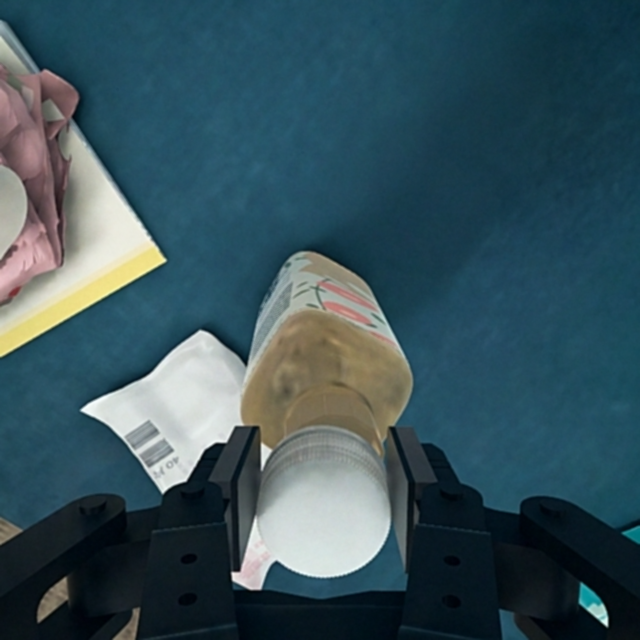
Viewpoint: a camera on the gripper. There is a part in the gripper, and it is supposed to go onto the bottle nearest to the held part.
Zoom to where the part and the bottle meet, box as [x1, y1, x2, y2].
[240, 370, 430, 560]
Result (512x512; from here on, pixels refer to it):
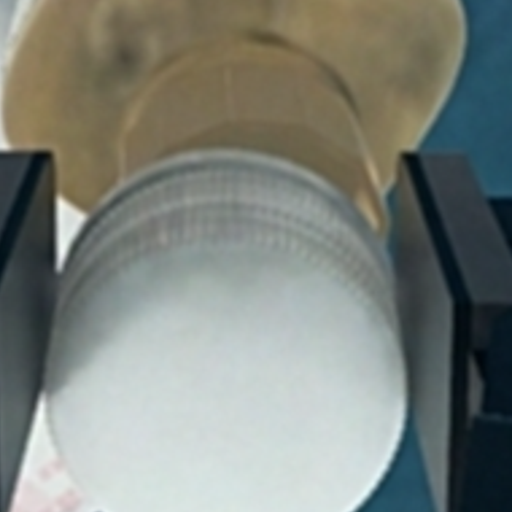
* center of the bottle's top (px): (252, 242)
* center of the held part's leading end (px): (225, 307)
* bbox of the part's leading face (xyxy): [55, 147, 396, 460]
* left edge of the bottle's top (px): (115, 256)
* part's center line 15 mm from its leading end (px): (225, 382)
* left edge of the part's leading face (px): (56, 322)
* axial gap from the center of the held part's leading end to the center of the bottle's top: 9.3 mm
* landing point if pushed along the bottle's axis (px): (221, 260)
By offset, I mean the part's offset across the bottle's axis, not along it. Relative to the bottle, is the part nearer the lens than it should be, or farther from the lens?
Farther
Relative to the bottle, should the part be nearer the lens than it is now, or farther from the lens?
Nearer
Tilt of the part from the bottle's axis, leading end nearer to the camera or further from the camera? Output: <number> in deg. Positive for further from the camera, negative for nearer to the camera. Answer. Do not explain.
+6
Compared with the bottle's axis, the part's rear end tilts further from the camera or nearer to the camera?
nearer
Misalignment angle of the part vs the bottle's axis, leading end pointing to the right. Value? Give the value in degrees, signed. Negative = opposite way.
+3
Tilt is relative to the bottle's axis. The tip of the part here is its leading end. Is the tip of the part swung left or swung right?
It's swung right.
